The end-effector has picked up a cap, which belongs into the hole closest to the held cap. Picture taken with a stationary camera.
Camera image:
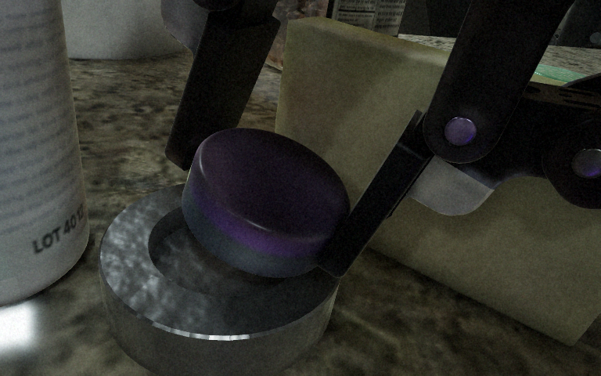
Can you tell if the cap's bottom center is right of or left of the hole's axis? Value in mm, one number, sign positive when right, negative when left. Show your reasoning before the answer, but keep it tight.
Bottom at (259, 215), hole at (227, 240)
Gap along the axis ≈ 12.0 mm
Pushed straight in, it lands at (254, 251)
Its miss has a component of 27.9 px right
Scale that way ≈ 3.7 px/mm
Offset = 27.9 / 3.7 = 7.5 mm
Final answer: +7.5
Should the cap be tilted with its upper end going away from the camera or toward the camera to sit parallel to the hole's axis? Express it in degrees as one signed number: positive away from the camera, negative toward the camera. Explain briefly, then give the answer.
Bottom at (259, 215)
10 mm back along its center line: (273, 186)
If it were straight, that would be at (263, 181)
The difference has a component of 2.6 px toward the camera
At about 2.14 px/mm, that's 2.6 / 2.14 = 1.2 mm
Its upper end leans asin(1.2 / 10) = 7° that way, so its bottom points away from the camera
Final answer: +7
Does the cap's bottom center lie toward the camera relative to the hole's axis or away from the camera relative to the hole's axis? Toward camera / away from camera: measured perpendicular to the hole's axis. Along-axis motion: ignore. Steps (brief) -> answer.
Bottom at (259, 215), hole at (227, 240)
Gap along the axis ≈ 12.0 mm
Pushed straight in, it lands at (254, 251)
Its miss has a component of 8.3 px toward the camera
Scale that way ≈ 2.37 px/mm
Offset = 8.3 / 2.37 = 3.5 mm
Final answer: toward
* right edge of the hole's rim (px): (301, 247)
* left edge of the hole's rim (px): (150, 233)
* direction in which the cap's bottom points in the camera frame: [-0.39, 0.73, 0.57]
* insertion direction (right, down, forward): [-0.16, 0.84, 0.51]
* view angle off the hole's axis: 51°
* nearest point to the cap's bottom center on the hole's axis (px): (230, 204)
